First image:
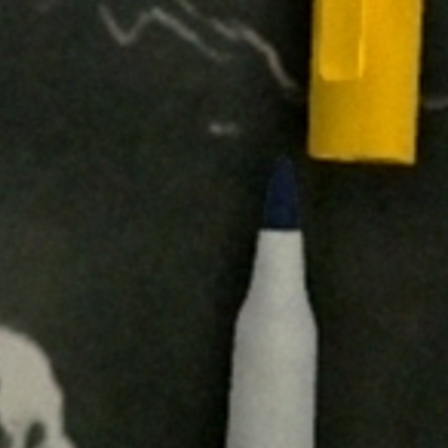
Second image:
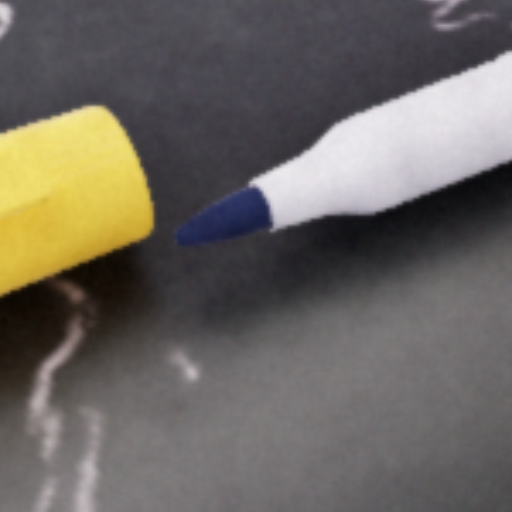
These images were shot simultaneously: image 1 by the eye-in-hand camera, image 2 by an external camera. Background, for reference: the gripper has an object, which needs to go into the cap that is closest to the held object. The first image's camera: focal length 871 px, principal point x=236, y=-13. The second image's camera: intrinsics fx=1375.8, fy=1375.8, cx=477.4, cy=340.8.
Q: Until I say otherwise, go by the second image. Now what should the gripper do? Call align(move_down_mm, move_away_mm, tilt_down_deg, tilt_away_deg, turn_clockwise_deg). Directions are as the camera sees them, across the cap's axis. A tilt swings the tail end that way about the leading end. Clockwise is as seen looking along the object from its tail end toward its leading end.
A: align(-6.3, 4.8, 0, -1, 0)
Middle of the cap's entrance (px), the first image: x=360, y=158
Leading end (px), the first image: x=284, y=157
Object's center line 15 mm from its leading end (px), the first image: x=276, y=308
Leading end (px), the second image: x=174, y=240
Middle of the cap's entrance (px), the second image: x=121, y=171
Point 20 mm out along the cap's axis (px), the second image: x=339, y=94
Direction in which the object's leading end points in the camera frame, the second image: [-0.80, 0.39, -0.46]
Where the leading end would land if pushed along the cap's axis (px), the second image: x=169, y=242
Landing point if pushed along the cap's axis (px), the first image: x=284, y=152
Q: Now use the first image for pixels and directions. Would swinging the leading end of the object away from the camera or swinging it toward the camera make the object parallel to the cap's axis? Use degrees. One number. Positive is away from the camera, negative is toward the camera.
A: 0
